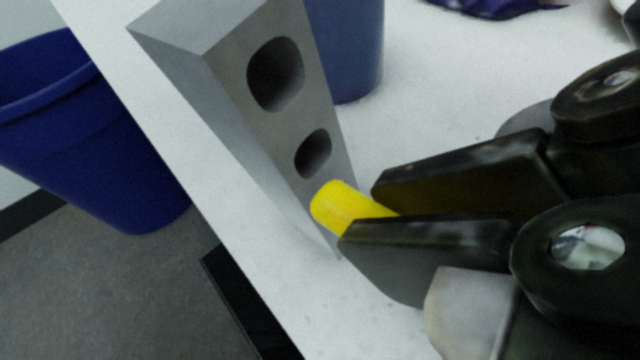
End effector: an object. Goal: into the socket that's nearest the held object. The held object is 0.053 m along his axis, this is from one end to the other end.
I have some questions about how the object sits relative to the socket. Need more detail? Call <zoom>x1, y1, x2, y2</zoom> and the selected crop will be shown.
<zoom>240, 50, 440, 250</zoom>
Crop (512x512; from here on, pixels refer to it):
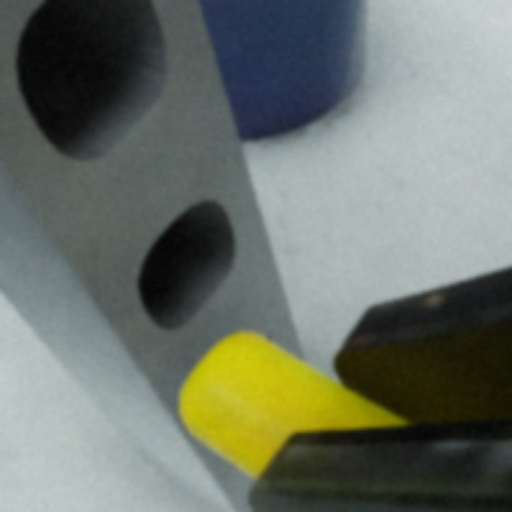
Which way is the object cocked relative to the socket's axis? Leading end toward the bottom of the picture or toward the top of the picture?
Up
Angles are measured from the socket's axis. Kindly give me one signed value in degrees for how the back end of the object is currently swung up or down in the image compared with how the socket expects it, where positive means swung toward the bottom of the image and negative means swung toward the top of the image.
+2°
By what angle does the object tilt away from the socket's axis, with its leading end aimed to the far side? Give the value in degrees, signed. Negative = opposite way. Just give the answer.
-10
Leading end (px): (206, 372)
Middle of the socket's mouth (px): (190, 268)
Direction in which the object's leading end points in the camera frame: [-0.79, -0.49, 0.36]
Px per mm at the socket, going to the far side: 5.1
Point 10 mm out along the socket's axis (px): (260, 304)
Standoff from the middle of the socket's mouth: 8 mm
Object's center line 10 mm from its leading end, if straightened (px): (281, 417)
